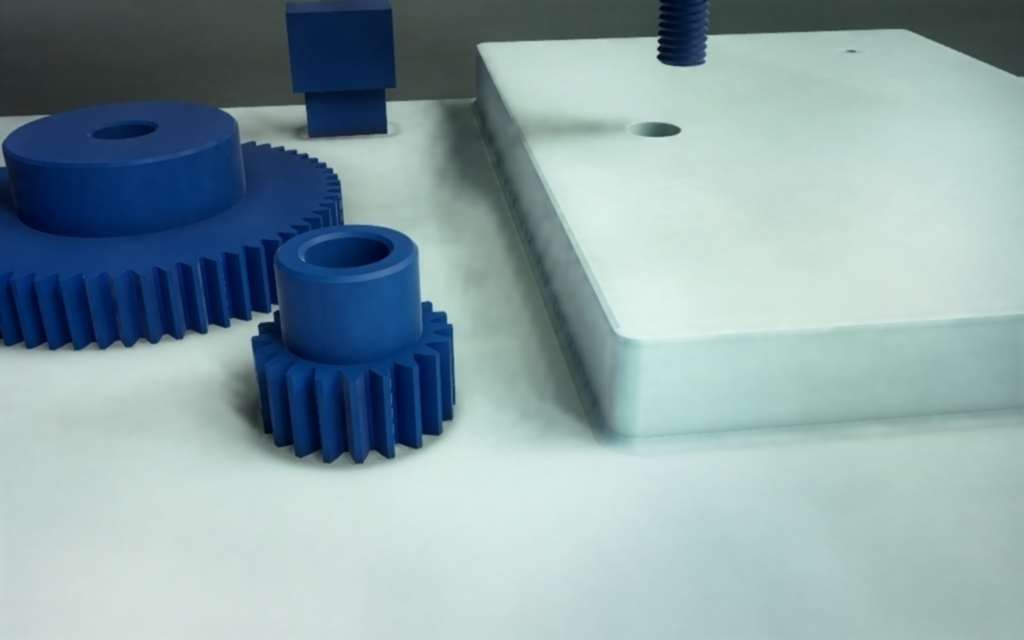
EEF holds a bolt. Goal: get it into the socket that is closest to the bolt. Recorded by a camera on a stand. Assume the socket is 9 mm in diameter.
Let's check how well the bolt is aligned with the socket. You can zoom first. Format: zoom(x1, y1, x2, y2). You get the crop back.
zoom(590, 0, 830, 240)
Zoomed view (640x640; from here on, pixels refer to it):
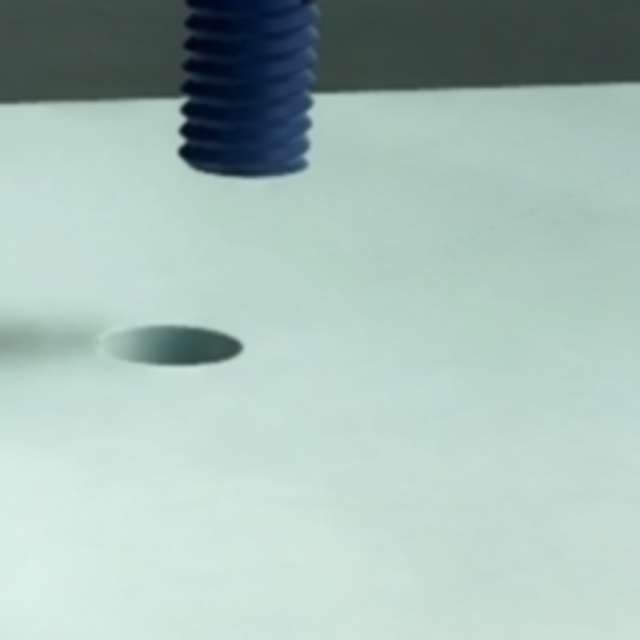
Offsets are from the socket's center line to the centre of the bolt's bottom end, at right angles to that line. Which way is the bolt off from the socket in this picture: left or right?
right
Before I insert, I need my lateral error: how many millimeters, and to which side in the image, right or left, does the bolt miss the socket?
3.9 mm, right
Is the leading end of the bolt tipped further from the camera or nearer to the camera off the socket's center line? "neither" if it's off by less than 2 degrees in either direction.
neither
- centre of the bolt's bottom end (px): (242, 162)
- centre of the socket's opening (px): (169, 343)
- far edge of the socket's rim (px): (171, 324)
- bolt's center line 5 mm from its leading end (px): (247, 80)
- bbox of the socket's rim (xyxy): [98, 324, 240, 364]
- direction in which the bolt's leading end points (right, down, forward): [0.01, 0.89, 0.46]
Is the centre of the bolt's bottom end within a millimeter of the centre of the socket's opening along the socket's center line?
no
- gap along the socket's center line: 11.5 mm
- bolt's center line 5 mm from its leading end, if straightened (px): (248, 80)
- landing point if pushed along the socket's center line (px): (230, 344)
